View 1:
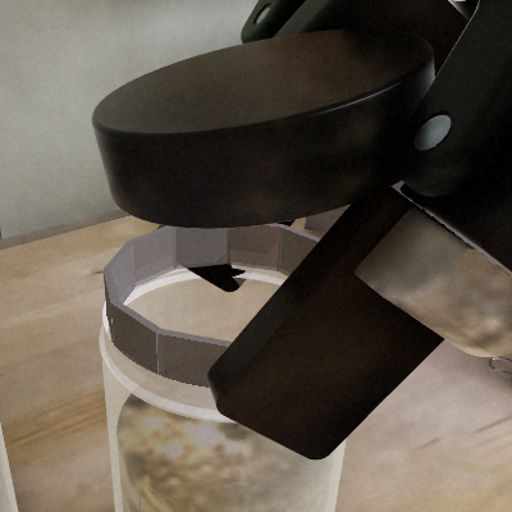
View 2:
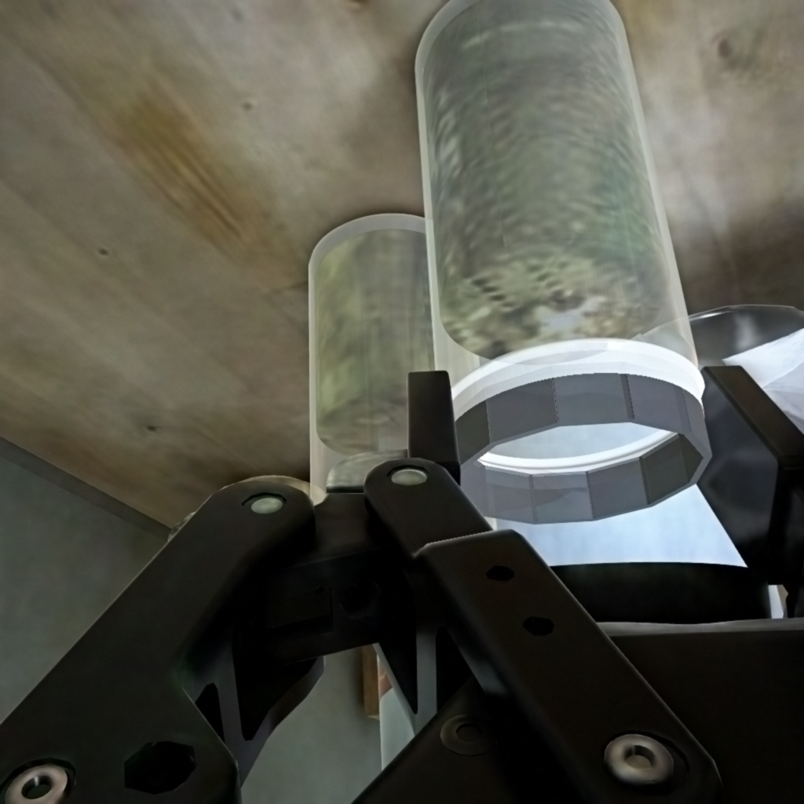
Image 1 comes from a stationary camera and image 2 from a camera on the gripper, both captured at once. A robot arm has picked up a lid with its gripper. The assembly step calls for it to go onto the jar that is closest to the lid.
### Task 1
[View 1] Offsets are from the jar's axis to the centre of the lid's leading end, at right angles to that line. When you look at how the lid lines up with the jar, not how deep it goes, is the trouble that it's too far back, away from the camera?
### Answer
Yes
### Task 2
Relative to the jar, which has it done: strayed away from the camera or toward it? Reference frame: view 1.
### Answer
away
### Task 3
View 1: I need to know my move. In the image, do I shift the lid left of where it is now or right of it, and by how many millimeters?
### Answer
Left of it, 4.6 mm
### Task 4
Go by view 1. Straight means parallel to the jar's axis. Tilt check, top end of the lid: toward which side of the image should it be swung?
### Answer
Right
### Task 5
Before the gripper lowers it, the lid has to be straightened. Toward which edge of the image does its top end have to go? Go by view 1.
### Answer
Right
